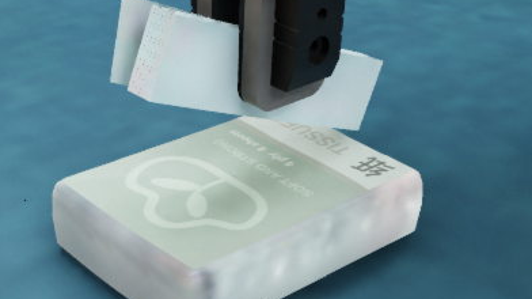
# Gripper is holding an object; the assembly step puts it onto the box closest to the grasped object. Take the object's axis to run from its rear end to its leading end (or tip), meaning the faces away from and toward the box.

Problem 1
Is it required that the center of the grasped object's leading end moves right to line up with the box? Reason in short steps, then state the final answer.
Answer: Leading end at (250, 111), box at (241, 171)
Gap along the axis ≈ 15.6 mm
Pushed straight on, it lands at (247, 168)
Its miss has a component of 5.9 px right
Scale that way ≈ 4.1 px/mm
Offset = 5.9 / 4.1 = 1.4 mm
Answer: no
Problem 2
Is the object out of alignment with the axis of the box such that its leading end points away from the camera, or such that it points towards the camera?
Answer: towards
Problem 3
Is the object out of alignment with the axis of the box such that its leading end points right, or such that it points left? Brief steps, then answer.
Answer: Leading end at (250, 111)
10 mm back along its center line: (263, 70)
If it were straight, that would be at (252, 71)
The difference has a component of 11.0 px right
At about 4.3 px/mm, that's 11.0 / 4.3 = 2.6 mm
Its rear end leans asin(2.6 / 10) = 15° that way, so its leading end points left
Answer: left
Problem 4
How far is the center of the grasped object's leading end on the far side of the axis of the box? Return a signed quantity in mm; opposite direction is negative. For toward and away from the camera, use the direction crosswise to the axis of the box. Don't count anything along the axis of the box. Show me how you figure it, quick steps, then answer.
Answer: Leading end at (250, 111), box at (241, 171)
Gap along the axis ≈ 15.6 mm
Pushed straight on, it lands at (247, 168)
Its miss has a component of 3.4 px away from the camera
Scale that way ≈ 1.94 px/mm
Offset = 3.4 / 1.94 = 1.8 mm
Answer: 1.8
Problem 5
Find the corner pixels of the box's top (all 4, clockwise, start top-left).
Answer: (57, 178), (277, 99), (420, 165), (191, 270)
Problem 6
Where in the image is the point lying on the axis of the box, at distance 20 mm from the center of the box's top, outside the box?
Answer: (244, 96)
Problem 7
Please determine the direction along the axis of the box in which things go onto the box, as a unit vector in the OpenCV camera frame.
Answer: [0.00, 0.87, 0.50]
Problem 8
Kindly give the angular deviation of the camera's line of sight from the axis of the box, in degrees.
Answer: 62
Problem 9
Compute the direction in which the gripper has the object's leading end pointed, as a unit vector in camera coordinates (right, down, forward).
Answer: [-0.28, 0.93, 0.25]
